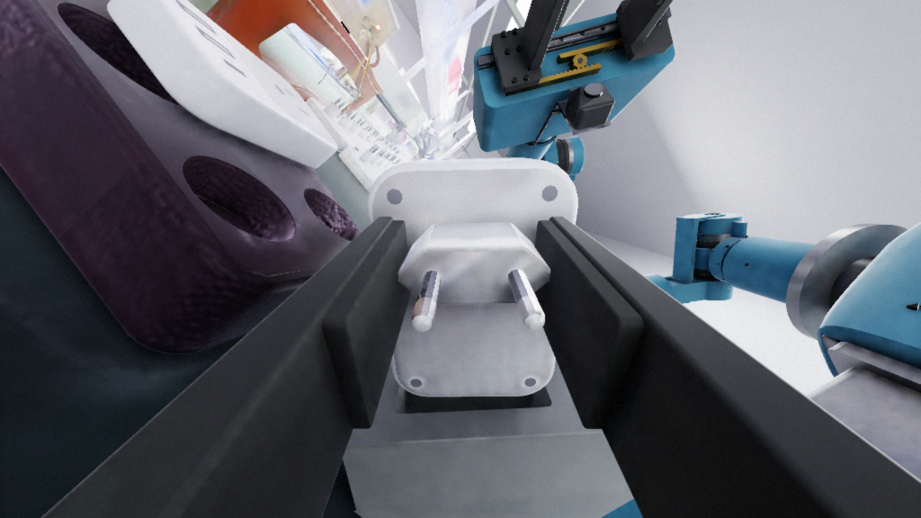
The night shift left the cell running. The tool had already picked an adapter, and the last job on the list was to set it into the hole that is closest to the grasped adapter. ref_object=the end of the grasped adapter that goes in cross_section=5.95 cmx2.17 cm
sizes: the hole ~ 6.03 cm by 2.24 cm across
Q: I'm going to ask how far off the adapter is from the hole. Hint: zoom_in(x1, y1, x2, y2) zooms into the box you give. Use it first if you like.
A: zoom_in(270, 100, 630, 460)
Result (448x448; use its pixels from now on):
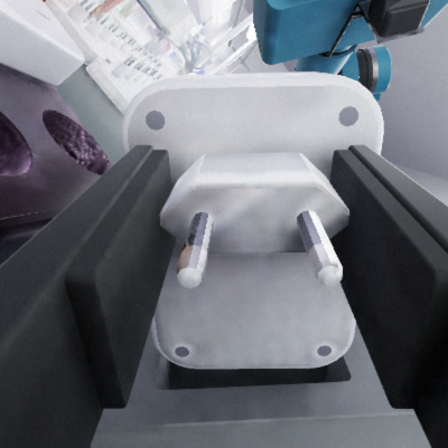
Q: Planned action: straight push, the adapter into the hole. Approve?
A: No. Roll the adapter 4 deg anticlockwise, as seen from its back end. Shift the adapter 1.9 mm toward the viewer. Then slide it straight in.
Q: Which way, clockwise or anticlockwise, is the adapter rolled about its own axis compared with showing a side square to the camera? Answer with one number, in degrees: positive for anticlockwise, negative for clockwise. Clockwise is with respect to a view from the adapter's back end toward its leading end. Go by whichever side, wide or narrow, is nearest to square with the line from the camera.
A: 1
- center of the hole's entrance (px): (251, 355)
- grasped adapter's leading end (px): (252, 344)
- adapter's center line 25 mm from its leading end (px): (251, 283)
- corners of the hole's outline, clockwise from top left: (165, 333), (330, 326), (353, 381), (154, 390)
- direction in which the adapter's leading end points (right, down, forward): [0.02, 0.92, 0.38]
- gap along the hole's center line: 2.6 mm
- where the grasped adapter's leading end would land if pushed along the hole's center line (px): (251, 350)
